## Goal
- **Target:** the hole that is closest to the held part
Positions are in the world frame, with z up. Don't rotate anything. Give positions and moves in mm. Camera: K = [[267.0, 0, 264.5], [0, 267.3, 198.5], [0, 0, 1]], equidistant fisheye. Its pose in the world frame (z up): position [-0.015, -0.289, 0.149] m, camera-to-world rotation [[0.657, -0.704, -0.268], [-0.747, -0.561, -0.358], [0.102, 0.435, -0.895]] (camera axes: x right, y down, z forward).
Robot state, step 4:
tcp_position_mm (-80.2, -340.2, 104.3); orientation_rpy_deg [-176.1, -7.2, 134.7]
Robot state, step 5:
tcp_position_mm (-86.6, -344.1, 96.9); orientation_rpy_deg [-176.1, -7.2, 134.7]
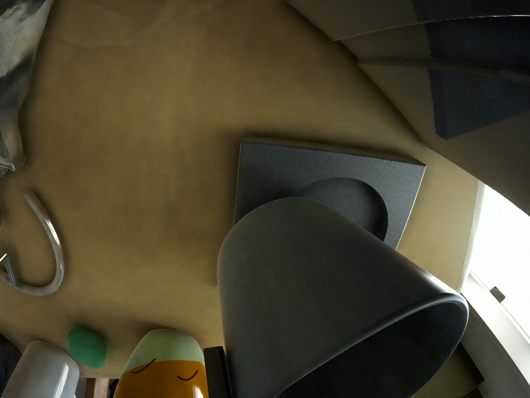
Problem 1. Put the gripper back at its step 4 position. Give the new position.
(-80.2, -340.2, 104.3)
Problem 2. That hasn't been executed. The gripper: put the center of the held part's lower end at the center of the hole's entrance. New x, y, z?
(-65.9, -369.0, 76.4)
